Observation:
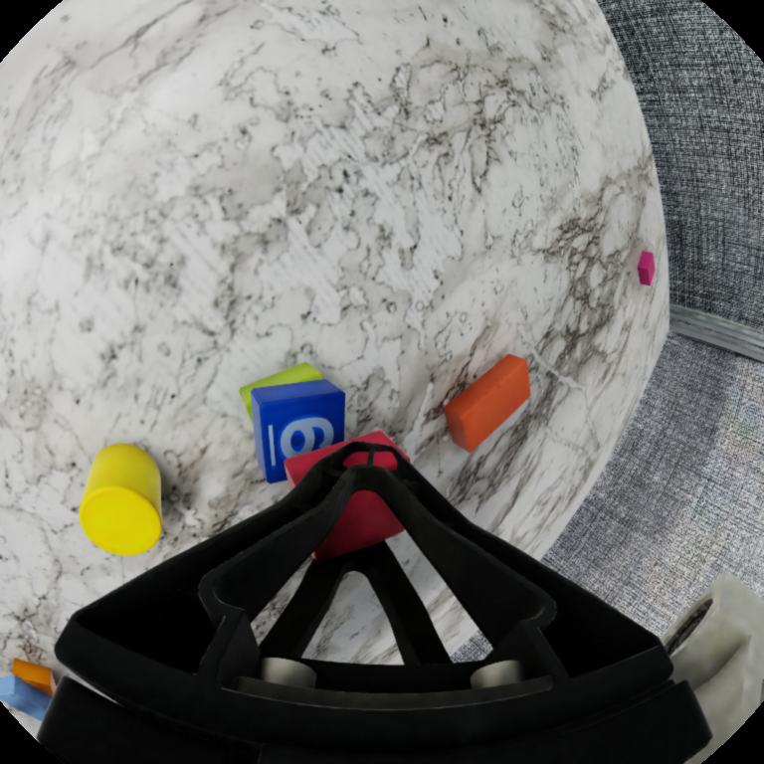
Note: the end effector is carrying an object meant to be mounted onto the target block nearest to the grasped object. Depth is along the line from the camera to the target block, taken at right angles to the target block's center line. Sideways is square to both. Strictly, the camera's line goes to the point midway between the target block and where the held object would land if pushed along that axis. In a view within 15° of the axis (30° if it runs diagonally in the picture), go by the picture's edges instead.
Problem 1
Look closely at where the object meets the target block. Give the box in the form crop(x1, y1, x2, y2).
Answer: crop(200, 360, 440, 600)
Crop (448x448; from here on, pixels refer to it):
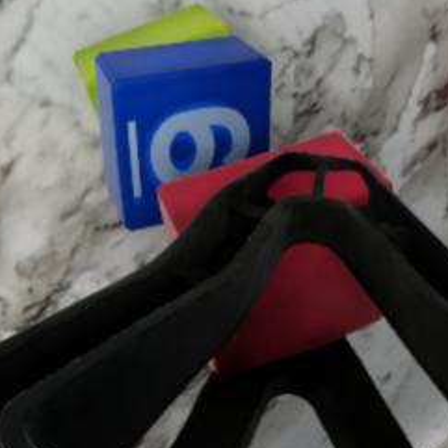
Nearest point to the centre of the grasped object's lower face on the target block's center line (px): [245, 206]
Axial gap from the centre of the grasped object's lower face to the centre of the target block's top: 20.2 mm
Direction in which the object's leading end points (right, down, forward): [-0.50, -0.39, 0.77]
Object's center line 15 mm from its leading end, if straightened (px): [305, 285]
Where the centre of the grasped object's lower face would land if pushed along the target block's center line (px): [210, 171]
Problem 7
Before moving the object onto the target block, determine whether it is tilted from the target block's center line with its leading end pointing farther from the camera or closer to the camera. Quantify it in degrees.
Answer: Closer, 4°
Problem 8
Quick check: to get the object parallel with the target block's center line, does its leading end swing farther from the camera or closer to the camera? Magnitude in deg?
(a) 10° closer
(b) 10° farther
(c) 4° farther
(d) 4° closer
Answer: c
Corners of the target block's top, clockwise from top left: [111, 81], [274, 57], [271, 201], [126, 235]
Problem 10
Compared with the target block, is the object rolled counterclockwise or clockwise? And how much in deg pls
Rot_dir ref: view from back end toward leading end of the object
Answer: Counterclockwise, 7°
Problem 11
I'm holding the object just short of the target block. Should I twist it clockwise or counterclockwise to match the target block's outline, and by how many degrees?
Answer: Clockwise, 7 degrees.
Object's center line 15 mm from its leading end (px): [301, 293]
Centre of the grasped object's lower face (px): [258, 230]
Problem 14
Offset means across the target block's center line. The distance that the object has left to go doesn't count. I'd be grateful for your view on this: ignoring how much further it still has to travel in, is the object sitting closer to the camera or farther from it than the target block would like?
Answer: farther
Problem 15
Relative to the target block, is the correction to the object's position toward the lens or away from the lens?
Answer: Toward the lens
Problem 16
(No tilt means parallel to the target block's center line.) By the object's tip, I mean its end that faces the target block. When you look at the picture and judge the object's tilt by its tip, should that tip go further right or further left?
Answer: The tip should go further left.
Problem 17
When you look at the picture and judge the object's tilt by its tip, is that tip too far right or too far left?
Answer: The tip is too far right.
